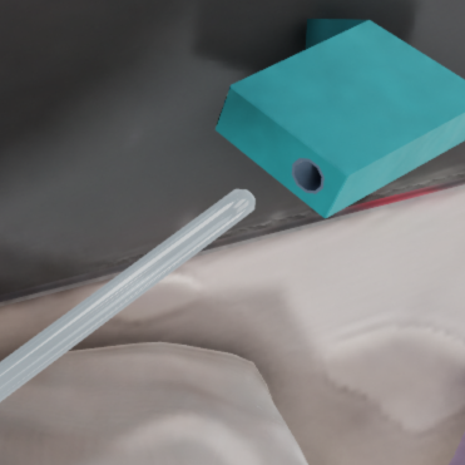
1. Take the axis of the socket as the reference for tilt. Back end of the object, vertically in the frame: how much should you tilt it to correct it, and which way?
7.2°, up
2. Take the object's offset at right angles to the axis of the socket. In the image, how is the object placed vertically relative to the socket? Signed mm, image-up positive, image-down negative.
+2.3 mm
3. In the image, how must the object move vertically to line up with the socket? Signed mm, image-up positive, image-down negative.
-2.3 mm
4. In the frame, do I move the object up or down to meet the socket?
down
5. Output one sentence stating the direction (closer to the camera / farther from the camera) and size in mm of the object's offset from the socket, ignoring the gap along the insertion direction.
The object is 1.7 mm farther from the camera.
